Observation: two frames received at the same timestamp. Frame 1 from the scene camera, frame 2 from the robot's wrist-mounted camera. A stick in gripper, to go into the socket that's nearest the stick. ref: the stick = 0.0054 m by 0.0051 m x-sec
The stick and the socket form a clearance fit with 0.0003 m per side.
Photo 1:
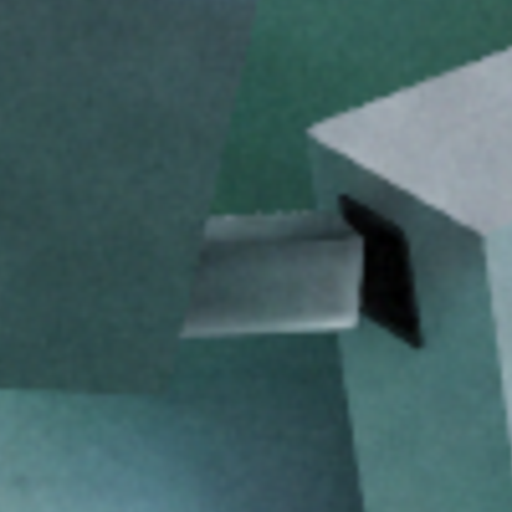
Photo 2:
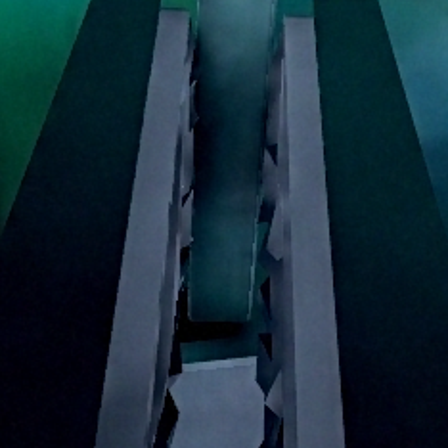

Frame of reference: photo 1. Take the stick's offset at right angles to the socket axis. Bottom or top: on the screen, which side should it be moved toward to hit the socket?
bottom
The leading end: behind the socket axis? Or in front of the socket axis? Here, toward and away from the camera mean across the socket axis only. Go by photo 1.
behind
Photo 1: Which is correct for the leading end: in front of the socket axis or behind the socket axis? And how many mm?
behind, 1.7 mm
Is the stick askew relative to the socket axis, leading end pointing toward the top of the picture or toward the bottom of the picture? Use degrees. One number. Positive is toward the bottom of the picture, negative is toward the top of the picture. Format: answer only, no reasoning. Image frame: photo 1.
17.6
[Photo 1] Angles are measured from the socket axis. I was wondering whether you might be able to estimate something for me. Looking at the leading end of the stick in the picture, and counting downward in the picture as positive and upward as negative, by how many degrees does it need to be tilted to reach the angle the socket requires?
-17.6°
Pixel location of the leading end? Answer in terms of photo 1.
(346,268)
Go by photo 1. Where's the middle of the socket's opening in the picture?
(380,271)
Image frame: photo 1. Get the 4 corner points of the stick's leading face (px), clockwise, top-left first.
(333,206), (367,237), (359,331), (325,299)
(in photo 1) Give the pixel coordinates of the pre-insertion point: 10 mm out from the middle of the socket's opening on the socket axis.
(223,336)
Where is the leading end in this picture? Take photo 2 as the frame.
(219,298)
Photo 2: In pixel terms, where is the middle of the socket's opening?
(198,312)
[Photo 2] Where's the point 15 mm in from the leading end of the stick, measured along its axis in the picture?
(227,158)
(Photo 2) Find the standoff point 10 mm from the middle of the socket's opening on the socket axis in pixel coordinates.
(181,205)
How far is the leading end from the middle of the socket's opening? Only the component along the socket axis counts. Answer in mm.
1.1 mm
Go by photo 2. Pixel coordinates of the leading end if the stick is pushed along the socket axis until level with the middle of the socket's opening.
(220,309)
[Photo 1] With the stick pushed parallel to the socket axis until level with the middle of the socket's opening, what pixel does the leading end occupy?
(363,262)
